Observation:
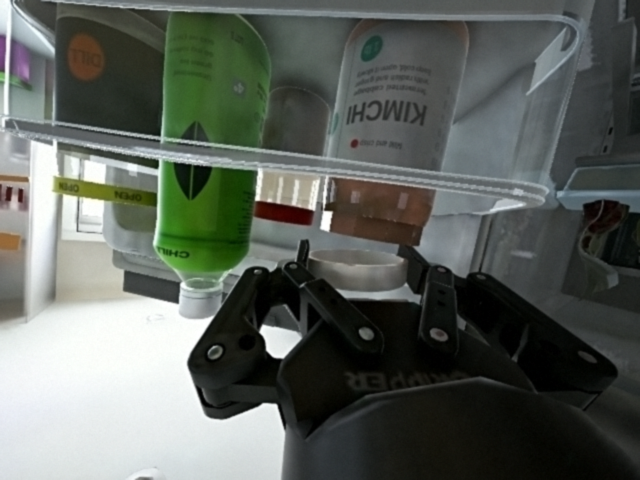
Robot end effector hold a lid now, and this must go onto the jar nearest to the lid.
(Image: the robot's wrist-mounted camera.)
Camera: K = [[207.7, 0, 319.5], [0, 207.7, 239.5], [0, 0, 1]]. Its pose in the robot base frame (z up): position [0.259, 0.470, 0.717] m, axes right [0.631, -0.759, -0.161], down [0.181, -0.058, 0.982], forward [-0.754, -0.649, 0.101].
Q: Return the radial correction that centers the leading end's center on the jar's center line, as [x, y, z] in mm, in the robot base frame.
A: [8.9, 1.0, 0.0]
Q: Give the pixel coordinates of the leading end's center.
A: (354, 255)
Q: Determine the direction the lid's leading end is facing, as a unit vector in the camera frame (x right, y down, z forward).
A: [0.03, -1.00, -0.09]
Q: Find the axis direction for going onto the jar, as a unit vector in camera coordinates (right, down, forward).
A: [0.16, -0.98, -0.10]
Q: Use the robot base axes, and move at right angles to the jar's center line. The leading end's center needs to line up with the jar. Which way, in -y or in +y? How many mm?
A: +y, 1.0 mm
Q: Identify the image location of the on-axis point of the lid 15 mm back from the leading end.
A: (353, 275)
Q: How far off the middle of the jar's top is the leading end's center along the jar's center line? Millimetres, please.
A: 15.8 mm
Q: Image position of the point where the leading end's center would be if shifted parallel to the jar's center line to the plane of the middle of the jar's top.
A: (358, 234)
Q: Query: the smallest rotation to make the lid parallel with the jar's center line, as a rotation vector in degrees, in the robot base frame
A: [-5, -5, 0]
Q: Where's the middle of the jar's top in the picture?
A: (367, 236)
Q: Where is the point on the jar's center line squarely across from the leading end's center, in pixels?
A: (363, 258)
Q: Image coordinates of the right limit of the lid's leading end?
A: (407, 258)
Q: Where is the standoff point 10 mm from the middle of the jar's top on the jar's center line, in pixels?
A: (364, 250)
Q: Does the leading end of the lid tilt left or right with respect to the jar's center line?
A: Left
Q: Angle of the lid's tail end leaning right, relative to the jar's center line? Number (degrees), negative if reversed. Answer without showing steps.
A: 7
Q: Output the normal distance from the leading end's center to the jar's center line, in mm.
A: 8.9 mm
